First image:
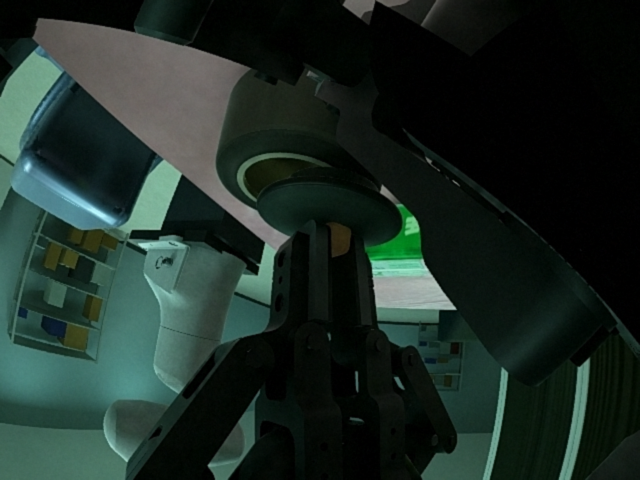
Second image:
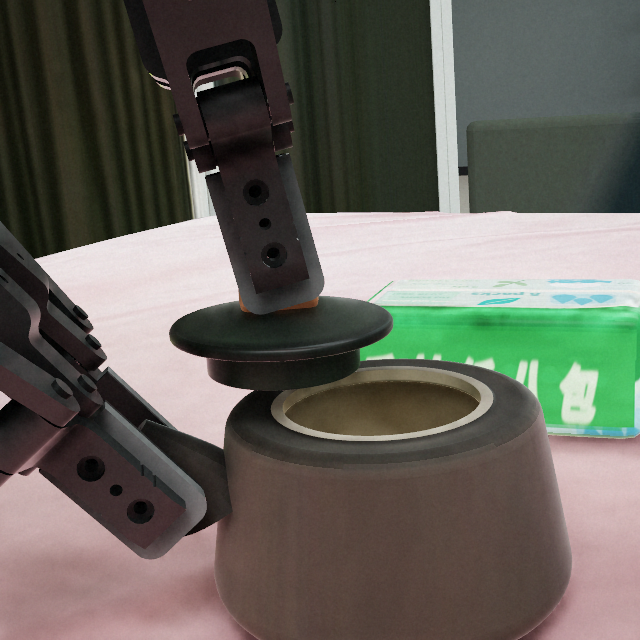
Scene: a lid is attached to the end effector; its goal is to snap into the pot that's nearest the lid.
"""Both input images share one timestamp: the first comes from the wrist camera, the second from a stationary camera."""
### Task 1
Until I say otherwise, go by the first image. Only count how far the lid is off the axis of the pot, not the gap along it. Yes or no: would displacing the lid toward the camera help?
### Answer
No
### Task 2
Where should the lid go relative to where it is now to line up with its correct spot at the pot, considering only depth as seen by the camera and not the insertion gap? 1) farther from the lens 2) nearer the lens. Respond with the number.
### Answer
1
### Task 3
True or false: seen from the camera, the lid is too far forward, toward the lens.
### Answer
True
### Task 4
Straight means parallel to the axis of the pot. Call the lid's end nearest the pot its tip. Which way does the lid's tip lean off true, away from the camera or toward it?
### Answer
Toward
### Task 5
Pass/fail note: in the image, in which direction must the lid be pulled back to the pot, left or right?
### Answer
Left
